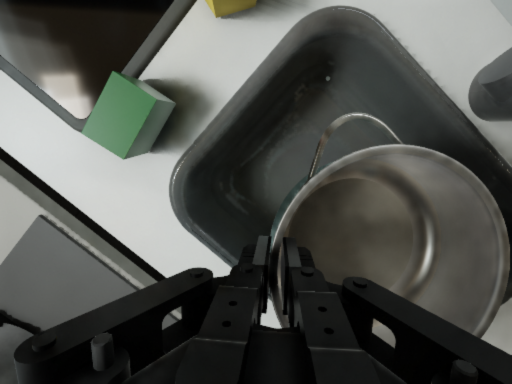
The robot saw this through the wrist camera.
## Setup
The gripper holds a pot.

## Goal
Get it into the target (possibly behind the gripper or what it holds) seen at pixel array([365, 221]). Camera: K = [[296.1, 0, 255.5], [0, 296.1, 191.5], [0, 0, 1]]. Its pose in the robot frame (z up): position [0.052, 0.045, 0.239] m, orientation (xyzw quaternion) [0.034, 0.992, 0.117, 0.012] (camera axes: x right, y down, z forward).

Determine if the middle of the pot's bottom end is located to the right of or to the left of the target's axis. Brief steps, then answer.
Leading end at (350, 242), target at (365, 221)
Gap along the axis ≈ 7.3 mm
Pushed straight in, it lands at (347, 238)
Its miss has a component of 15.9 px to the left
Scale that way ≈ 1.47 px/mm
Offset = 15.9 / 1.47 = 10.8 mm
So: left
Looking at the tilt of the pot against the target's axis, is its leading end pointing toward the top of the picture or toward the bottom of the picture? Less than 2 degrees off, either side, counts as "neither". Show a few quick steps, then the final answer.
Leading end at (350, 242)
50 mm back along its center line: (390, 268)
If it were straight, that would be at (380, 282)
The difference has a component of 13.1 px toward the top of the picture
At about 1.83 px/mm, that's 13.1 / 1.83 = 7.2 mm
Its back end leans asin(7.2 / 50) = 8° that way, so its leading end points toward the bottom of the picture
So: down
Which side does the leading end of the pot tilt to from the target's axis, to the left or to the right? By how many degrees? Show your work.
Leading end at (350, 242)
50 mm back along its center line: (390, 268)
If it were straight, that would be at (380, 282)
The difference has a component of 8.5 px to the right
At about 2.02 px/mm, that's 8.5 / 2.02 = 4.2 mm
Its back end leans asin(4.2 / 50) = 5° that way, so its leading end points to the left
So: left, 5 degrees
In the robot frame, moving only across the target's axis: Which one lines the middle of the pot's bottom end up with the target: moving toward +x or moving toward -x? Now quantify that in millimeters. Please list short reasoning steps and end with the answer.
Move to the right ≈ 10.8 mm, along [-1.00, 0.07, 0.00]
Move toward the bottom of the picture ≈ -12.2 mm, along [0.07, 1.00, 0.00]
x: 10.8 × -1.0 + -12.2 × 0.07 = -11.7 mm
So: -x, 11.7 mm
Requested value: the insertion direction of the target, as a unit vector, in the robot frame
[0.00, 0.00, -1.00]
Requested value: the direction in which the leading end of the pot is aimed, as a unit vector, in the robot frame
[0.09, 0.14, -0.99]
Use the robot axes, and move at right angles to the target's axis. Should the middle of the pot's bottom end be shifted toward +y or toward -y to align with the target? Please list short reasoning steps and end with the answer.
Move to the right ≈ 10.8 mm, along [-1.00, 0.07, 0.00]
Move toward the bottom of the picture ≈ -12.2 mm, along [0.07, 1.00, 0.00]
y: 10.8 × 0.07 + -12.2 × 1.0 = -11.4 mm
So: -y
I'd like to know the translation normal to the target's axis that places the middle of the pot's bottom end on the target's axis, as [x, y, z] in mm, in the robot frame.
[-11.7, -11.4, 0.0]
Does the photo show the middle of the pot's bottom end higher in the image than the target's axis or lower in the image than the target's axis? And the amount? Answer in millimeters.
lower, 12.2 mm
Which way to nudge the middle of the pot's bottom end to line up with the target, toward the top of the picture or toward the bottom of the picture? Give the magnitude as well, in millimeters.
up, 12.2 mm
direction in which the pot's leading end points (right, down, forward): [-0.07, -0.09, 0.99]
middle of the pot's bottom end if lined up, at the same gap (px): (369, 224)
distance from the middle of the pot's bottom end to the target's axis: 16.3 mm
